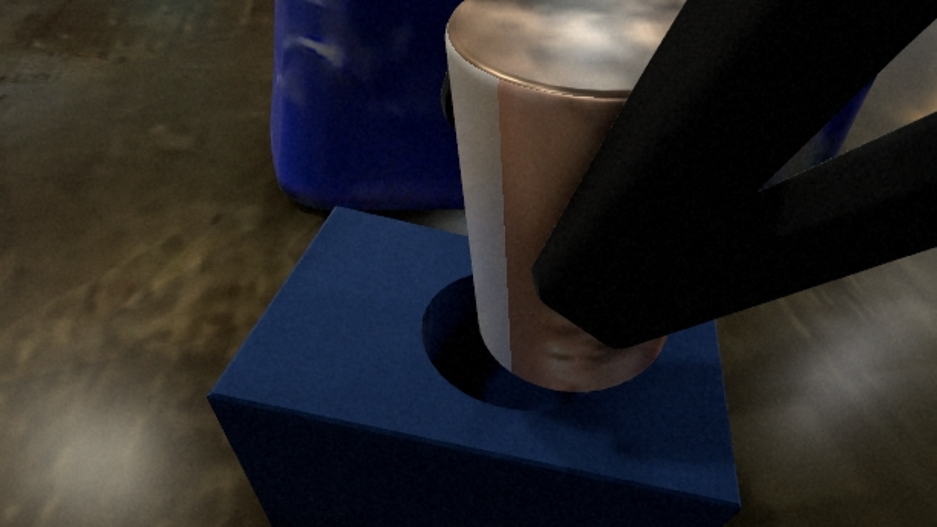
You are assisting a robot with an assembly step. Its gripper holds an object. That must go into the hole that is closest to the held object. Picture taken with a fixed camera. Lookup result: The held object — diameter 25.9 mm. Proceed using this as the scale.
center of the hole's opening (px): (518, 333)
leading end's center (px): (572, 318)
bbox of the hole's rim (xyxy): [421, 271, 610, 410]
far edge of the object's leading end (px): (585, 257)
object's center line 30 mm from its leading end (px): (593, 91)
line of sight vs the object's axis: 43.7°
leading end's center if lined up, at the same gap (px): (528, 286)
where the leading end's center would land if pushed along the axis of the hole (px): (557, 364)

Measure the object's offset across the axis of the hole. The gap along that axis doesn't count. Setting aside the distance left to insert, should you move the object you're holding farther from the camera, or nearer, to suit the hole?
Farther

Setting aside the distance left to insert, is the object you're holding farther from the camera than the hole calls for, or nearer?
Nearer

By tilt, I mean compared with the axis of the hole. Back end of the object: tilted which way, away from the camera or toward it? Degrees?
Toward the camera, 5.0°

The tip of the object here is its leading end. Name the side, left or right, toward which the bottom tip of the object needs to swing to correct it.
left

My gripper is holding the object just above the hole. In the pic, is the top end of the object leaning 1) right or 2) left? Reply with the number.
2
